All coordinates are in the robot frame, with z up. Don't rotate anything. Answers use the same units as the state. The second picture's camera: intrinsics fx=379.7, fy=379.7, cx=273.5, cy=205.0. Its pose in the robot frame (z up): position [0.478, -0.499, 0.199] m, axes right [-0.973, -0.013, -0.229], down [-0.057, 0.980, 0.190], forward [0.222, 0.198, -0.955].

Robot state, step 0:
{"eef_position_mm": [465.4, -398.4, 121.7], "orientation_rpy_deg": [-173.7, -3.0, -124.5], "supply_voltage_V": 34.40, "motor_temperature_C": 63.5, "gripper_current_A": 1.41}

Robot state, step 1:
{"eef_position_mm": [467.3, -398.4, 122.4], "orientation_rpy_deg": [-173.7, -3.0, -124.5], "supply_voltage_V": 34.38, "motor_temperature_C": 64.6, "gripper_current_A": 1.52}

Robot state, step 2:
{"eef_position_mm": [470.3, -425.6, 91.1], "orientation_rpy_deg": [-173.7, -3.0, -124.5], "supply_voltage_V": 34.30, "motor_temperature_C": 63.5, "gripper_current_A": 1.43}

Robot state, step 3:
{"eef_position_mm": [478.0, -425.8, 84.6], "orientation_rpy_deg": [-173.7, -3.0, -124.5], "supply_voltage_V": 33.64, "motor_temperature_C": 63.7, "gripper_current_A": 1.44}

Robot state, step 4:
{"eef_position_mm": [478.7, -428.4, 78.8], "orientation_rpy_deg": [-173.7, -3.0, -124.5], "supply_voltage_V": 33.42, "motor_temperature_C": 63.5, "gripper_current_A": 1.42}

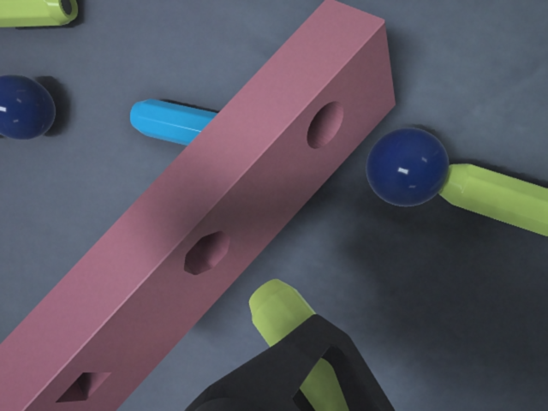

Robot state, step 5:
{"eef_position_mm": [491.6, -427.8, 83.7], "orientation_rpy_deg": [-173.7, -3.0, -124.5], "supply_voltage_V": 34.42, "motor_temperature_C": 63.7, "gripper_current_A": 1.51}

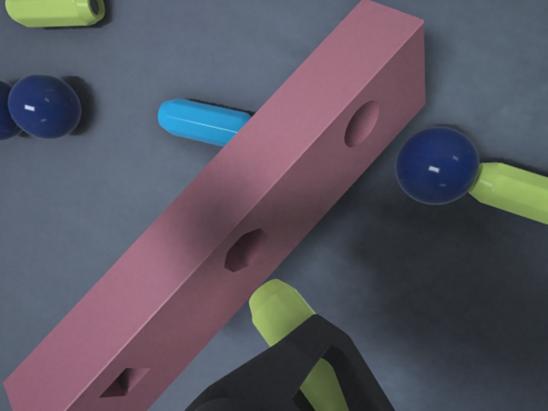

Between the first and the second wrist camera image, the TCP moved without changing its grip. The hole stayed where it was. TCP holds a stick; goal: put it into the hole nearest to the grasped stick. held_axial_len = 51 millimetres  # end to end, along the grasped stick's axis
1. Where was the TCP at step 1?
[467.3, -398.4, 122.4]

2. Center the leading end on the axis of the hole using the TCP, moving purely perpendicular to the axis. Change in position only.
[-2.6, -8.9, 4.2]
